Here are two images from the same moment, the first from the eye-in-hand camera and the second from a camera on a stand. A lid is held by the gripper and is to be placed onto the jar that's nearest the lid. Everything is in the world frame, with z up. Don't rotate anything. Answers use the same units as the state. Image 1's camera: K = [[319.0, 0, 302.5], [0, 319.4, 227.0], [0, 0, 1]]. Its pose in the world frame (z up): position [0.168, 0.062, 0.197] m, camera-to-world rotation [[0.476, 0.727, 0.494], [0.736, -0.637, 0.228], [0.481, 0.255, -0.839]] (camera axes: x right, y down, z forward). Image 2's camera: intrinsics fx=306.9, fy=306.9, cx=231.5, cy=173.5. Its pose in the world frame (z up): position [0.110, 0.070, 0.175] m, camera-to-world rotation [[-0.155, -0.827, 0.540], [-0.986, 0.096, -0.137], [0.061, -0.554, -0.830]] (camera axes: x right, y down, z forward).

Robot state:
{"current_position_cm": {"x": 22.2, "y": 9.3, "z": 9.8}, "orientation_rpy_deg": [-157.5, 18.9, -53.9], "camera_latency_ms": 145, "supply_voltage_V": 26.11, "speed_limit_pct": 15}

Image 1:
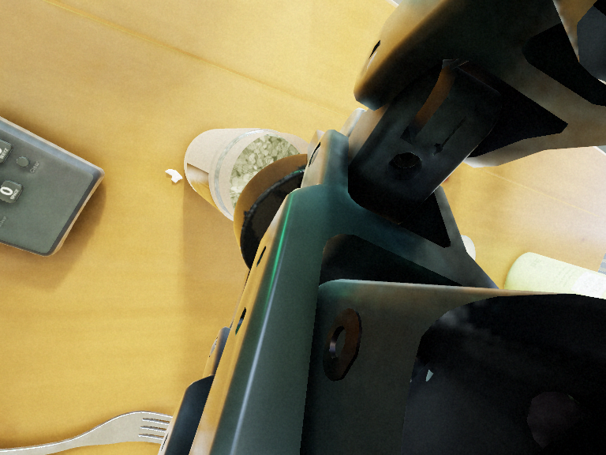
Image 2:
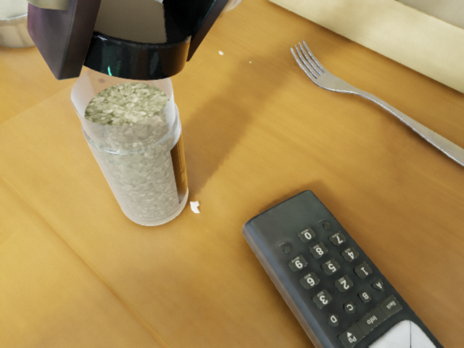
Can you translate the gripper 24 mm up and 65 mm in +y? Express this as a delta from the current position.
{"x": 0.0, "y": 6.5, "z": 2.4}
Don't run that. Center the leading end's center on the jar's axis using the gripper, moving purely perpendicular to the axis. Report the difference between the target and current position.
{"x": -0.7, "y": 0.4, "z": 0.0}
